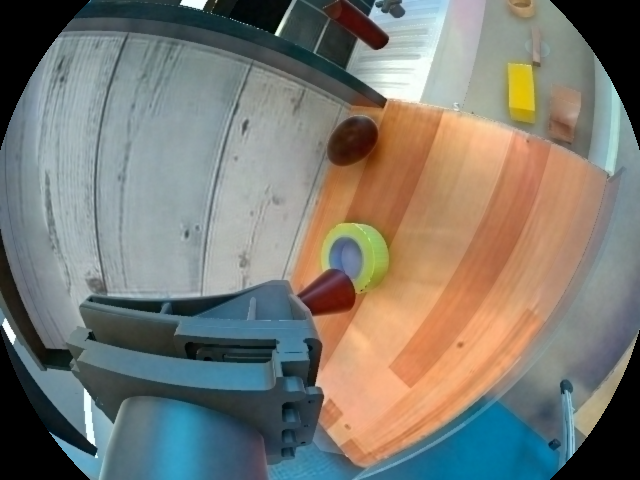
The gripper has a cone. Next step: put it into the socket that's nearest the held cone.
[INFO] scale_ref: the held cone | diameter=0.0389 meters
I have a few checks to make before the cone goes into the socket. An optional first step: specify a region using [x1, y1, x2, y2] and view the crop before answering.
[230, 210, 390, 370]
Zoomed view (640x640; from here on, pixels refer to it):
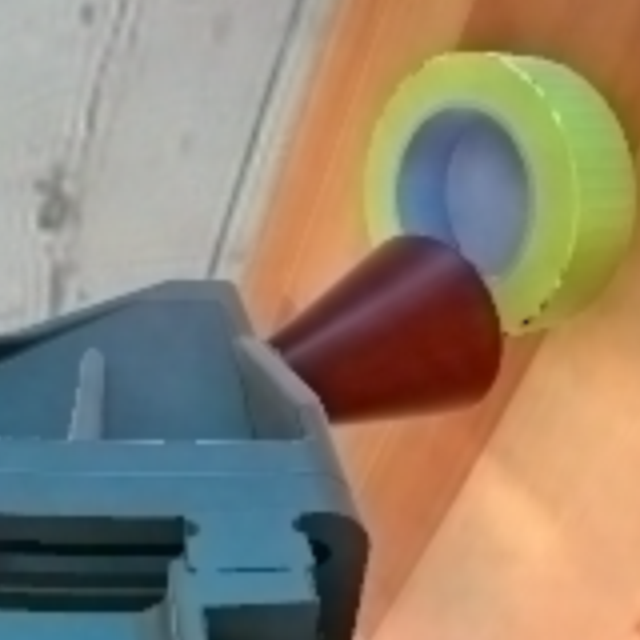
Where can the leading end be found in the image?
(428, 324)
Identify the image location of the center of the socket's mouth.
(458, 197)
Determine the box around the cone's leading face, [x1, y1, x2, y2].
[359, 232, 505, 413]
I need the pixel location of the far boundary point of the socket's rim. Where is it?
(397, 209)
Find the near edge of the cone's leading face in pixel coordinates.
(503, 318)
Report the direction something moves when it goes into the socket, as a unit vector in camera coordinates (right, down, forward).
[0.76, 0.02, 0.65]
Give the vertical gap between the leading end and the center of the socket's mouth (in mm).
16.6
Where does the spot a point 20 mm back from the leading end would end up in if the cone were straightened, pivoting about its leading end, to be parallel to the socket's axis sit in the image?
(353, 338)
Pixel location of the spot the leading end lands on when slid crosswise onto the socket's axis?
(403, 201)
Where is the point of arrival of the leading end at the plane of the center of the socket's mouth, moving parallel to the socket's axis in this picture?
(482, 314)
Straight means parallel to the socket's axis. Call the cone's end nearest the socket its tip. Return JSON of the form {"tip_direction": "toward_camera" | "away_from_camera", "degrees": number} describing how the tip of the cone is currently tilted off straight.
{"tip_direction": "away_from_camera", "degrees": 3}
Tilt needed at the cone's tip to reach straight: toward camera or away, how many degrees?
Toward, 3°
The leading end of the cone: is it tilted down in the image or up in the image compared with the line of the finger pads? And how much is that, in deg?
0 degrees
